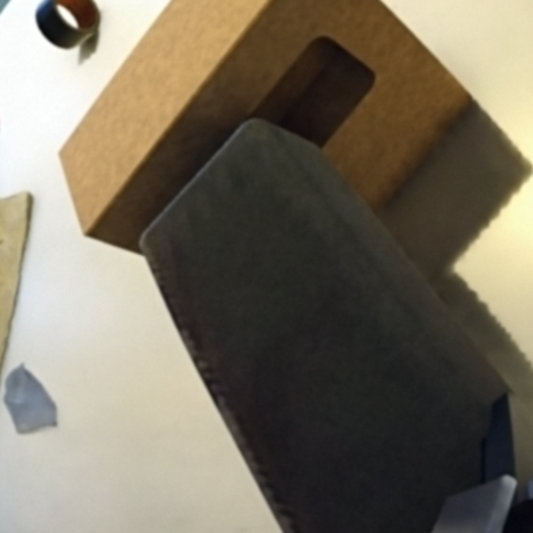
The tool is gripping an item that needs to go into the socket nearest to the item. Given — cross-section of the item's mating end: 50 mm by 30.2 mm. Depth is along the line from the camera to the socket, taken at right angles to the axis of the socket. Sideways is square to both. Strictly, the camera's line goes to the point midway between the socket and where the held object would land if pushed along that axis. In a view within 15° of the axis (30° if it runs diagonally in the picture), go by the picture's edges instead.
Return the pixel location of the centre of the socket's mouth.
(296, 121)
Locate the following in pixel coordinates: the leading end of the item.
(223, 189)
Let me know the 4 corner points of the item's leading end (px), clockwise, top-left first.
(245, 110), (309, 142), (205, 253), (135, 237)
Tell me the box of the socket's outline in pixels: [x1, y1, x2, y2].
[204, 26, 380, 202]
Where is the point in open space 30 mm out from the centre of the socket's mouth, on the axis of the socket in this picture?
(352, 182)
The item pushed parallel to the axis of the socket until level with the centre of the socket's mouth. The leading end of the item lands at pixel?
(209, 168)
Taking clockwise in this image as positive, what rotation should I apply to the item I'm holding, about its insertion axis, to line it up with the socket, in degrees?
+2°
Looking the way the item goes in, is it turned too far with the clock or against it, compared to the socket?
Against it
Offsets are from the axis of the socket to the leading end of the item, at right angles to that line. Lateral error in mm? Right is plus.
-27.7 mm
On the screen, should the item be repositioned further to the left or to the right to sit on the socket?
It should be repositioned further to the right.
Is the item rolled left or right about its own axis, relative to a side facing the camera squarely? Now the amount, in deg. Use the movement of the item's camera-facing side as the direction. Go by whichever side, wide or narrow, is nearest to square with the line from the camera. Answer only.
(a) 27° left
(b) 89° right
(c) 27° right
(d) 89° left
a
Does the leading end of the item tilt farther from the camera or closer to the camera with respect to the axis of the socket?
closer
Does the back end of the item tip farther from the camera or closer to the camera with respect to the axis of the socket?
farther
